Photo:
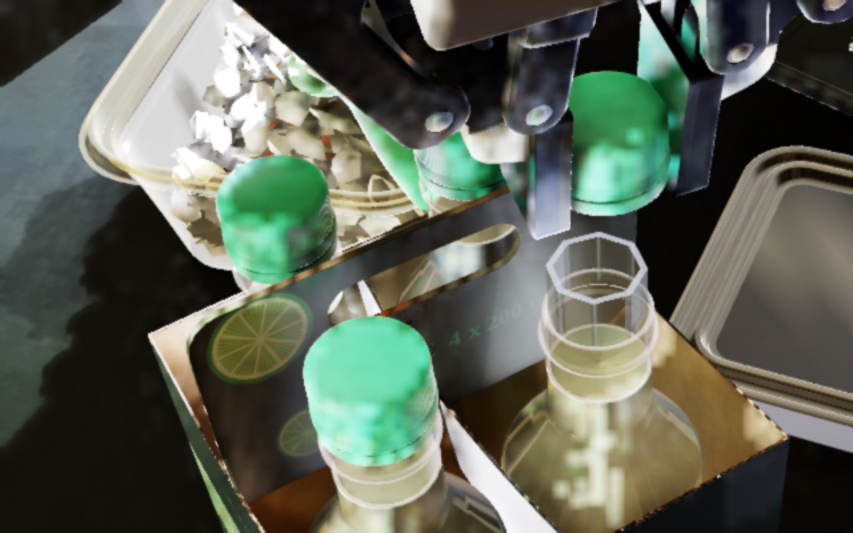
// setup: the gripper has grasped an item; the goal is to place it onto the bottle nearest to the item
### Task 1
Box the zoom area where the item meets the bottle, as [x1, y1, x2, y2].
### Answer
[480, 50, 770, 340]
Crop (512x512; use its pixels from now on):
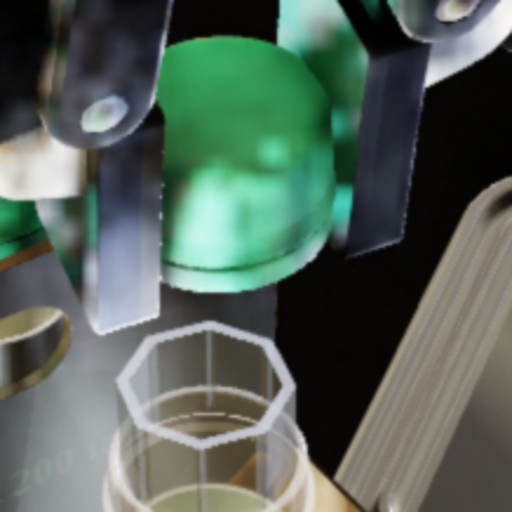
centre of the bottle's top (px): (205, 383)
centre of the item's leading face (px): (223, 220)
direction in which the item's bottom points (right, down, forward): [0.13, 0.71, 0.69]
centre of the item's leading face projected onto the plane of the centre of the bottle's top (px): (225, 306)
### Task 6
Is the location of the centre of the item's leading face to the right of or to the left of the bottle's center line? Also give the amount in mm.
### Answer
right, 2.5 mm
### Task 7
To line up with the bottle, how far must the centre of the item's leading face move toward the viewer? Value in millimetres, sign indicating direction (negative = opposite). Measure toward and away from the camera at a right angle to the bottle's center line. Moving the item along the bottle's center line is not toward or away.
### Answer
12.9
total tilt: 2°
